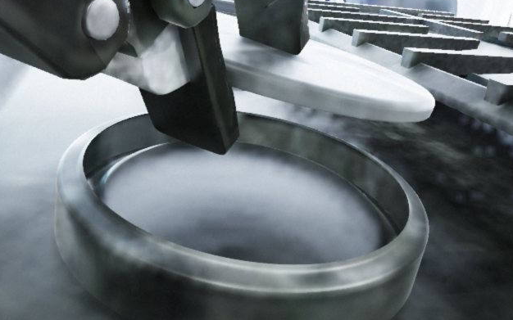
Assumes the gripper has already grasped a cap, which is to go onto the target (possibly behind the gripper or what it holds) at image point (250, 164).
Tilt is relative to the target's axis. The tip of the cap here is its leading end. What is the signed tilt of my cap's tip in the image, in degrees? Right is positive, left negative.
-6.2°
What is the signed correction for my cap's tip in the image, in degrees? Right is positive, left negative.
6.2°
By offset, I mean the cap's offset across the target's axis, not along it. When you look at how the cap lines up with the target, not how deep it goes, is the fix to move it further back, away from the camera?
No
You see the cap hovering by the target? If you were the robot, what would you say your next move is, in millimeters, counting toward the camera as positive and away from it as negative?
+11.4 mm
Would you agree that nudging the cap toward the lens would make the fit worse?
No
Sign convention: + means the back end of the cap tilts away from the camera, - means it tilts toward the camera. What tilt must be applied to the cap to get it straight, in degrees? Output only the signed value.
-1.6
